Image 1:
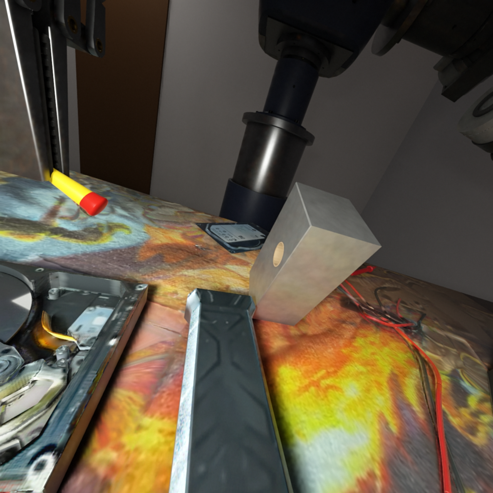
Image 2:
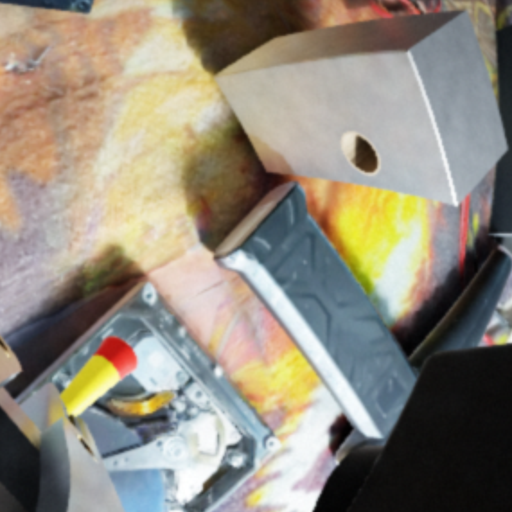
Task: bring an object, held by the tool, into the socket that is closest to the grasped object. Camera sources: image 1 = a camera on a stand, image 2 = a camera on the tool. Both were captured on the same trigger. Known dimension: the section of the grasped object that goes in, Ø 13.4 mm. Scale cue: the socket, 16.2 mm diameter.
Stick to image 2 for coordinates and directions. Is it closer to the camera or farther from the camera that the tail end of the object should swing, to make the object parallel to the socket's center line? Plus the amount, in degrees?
farther, 26°

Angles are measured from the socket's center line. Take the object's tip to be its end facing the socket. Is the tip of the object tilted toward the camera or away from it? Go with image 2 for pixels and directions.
away
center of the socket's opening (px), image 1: (278, 254)
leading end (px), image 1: (101, 209)
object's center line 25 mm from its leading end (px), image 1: (58, 179)
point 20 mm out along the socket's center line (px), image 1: (251, 247)
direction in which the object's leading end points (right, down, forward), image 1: [0.72, 0.61, 0.33]
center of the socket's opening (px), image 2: (360, 153)
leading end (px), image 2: (123, 350)
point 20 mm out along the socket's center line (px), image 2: (328, 179)
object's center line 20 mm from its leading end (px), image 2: (81, 392)
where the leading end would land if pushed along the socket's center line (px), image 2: (361, 154)
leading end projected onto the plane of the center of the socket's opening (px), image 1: (278, 254)
